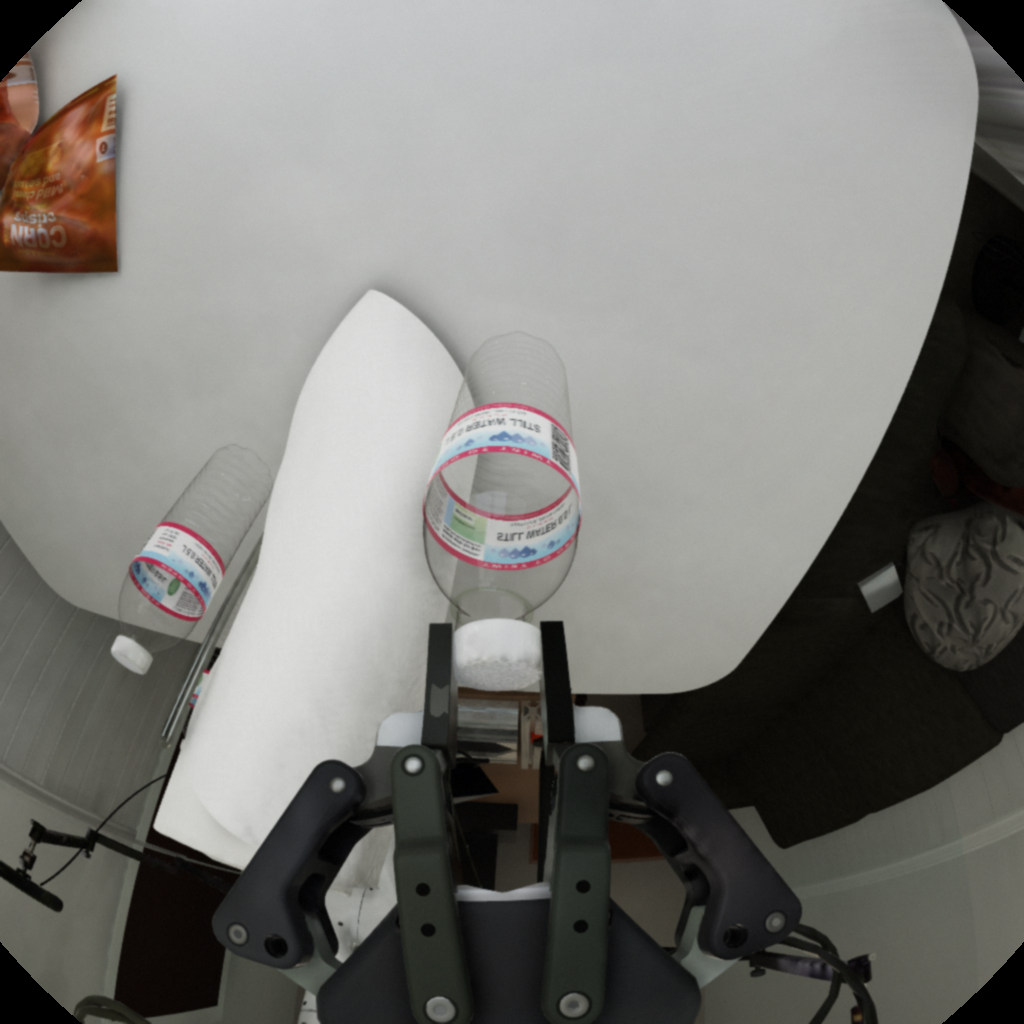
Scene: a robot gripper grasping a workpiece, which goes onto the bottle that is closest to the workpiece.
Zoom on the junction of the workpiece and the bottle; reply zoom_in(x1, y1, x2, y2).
zoom_in(420, 560, 580, 720)
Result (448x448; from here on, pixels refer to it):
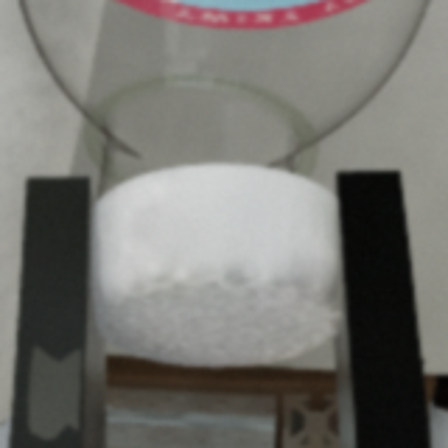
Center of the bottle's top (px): (193, 222)
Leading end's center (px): (218, 225)
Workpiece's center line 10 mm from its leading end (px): (219, 310)
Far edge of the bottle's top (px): (189, 270)
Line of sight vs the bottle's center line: 58°
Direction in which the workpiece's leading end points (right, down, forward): [-0.03, -0.74, 0.68]
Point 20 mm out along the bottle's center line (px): (177, 380)
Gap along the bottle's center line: 4 mm
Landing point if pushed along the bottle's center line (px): (221, 191)
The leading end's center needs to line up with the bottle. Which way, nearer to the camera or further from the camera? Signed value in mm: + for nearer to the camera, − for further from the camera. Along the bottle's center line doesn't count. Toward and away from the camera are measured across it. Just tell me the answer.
-7
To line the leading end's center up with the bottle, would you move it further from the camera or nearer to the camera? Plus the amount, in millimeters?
Further, 7 mm
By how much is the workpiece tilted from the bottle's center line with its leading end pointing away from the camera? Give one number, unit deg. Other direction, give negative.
-5
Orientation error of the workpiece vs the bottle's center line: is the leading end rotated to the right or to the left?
Left
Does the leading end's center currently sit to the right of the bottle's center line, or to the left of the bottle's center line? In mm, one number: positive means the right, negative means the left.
3
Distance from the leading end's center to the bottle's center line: 8 mm
